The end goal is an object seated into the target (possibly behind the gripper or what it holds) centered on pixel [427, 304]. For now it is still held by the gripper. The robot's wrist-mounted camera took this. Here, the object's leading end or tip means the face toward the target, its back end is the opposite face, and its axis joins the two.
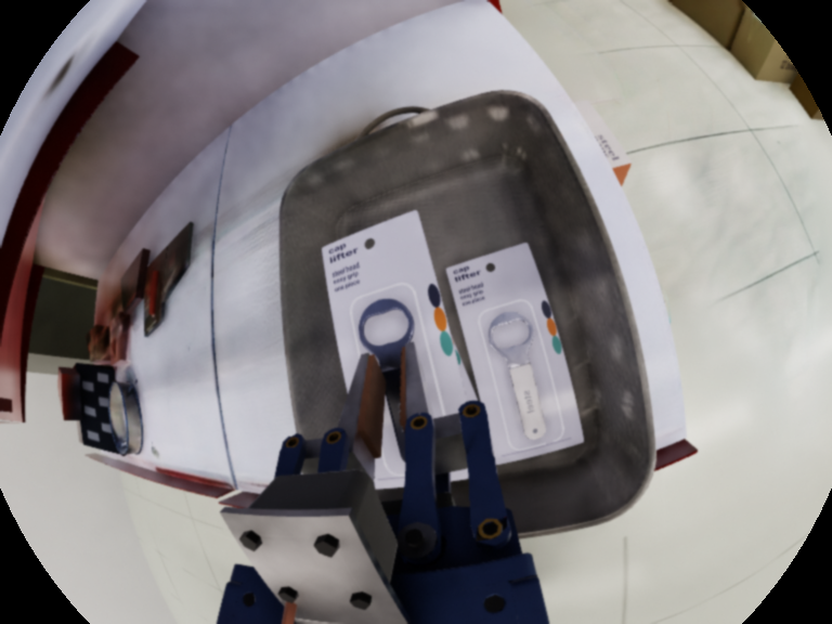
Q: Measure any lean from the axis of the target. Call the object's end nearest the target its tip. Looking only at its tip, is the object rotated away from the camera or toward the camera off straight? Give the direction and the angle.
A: Away from the camera, 3°

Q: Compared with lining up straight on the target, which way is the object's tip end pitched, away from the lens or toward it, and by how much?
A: Away from the lens, 3°

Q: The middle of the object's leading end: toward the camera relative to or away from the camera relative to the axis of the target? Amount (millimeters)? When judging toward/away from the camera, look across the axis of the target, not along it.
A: Away, 6.9 mm

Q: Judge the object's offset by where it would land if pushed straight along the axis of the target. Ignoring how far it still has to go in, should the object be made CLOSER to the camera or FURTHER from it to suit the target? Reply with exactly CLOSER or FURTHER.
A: CLOSER
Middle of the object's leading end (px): (393, 352)
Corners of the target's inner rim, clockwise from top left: (283, 181), (525, 85), (650, 504), (322, 529)
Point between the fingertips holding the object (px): (392, 367)
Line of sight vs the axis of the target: 21 degrees
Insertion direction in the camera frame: [0.35, 0.15, 0.93]
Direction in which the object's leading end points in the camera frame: [0.29, 0.13, 0.95]
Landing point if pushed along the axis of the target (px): (402, 352)
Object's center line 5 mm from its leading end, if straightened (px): (389, 352)
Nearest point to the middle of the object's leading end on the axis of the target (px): (419, 300)
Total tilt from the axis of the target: 3 degrees
